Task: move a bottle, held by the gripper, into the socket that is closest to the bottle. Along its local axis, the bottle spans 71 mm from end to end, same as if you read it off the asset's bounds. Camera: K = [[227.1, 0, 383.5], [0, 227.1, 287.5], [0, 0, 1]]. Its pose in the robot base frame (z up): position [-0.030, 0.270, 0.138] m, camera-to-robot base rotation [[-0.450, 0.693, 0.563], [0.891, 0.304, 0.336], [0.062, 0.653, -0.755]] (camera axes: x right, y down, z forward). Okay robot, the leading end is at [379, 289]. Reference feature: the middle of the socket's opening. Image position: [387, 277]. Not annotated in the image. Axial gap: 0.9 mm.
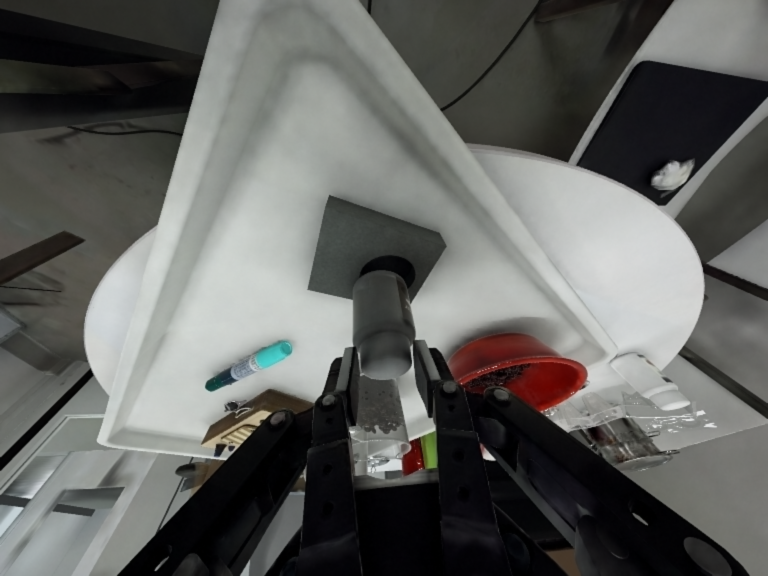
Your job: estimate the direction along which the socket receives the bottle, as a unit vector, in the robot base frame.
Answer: [0.00, 0.00, -1.00]

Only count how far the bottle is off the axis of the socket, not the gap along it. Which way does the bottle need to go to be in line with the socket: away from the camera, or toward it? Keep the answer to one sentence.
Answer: It needs to go toward the camera.

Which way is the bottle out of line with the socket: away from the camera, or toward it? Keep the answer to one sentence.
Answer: It is out of line away from the camera.

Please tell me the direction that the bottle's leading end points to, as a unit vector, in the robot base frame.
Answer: [0.01, -0.01, -1.00]

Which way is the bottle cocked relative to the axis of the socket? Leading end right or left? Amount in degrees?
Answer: left, 1°

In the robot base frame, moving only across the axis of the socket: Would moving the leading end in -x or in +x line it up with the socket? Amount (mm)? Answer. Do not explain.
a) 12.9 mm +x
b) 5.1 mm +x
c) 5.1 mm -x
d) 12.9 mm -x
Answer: d
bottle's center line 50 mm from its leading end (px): [384, 338]
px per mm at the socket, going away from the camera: 1.0
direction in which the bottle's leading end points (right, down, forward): [-0.08, -0.65, 0.75]
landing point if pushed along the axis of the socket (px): [379, 288]
